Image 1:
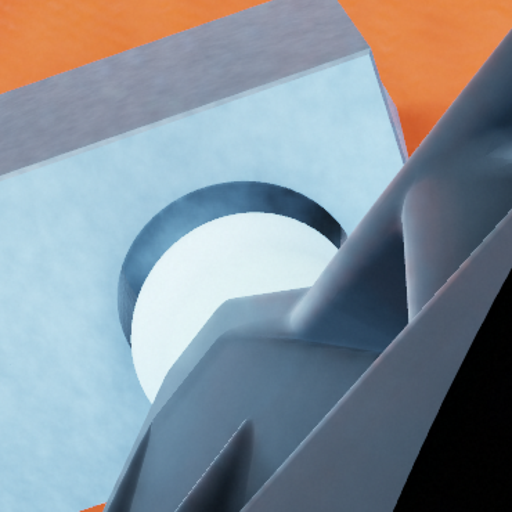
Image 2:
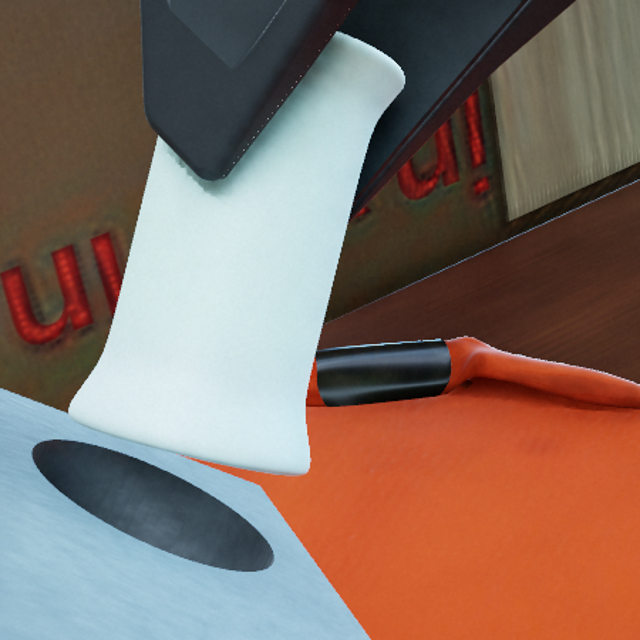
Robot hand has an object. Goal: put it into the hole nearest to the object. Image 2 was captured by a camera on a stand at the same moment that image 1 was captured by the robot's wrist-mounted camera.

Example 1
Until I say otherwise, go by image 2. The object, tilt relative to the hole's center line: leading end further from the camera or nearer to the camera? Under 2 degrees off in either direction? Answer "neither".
Nearer
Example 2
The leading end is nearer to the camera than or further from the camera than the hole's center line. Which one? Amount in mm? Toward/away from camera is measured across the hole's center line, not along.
Further, 0.3 mm
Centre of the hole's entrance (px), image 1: (241, 296)
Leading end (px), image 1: (248, 328)
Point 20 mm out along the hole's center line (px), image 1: (254, 373)
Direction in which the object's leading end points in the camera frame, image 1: [-0.27, -0.10, 0.96]
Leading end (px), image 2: (187, 447)
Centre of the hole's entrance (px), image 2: (155, 502)
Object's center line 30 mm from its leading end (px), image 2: (247, 202)
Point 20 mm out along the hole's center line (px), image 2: (226, 354)
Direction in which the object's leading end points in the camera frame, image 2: [-0.24, 0.97, 0.03]
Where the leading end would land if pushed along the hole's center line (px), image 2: (160, 504)
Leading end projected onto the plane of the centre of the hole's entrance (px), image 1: (243, 300)
